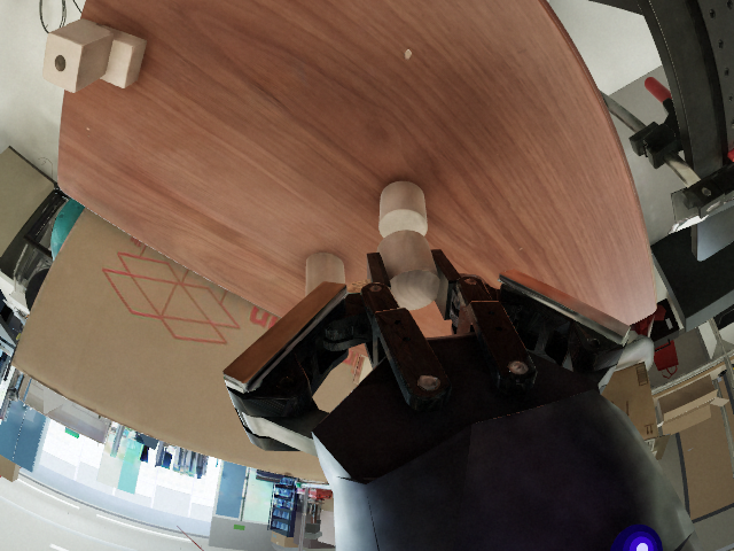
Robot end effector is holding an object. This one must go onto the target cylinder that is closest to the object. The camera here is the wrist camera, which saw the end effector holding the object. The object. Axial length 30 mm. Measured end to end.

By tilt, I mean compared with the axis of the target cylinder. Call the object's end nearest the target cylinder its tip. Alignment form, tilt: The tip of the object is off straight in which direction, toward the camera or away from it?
The tip is off straight by 6° away from the camera.
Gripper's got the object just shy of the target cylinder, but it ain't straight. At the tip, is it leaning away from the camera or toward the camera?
Away
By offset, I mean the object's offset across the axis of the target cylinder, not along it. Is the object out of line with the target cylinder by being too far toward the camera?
Yes
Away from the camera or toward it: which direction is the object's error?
Toward the camera.
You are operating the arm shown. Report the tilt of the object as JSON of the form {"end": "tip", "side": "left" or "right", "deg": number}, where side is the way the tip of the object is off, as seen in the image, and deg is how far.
{"end": "tip", "side": "left", "deg": 9}
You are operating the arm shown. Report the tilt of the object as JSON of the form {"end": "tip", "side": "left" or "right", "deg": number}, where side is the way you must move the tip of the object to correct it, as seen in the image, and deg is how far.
{"end": "tip", "side": "right", "deg": 9}
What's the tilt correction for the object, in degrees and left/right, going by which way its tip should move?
9° right
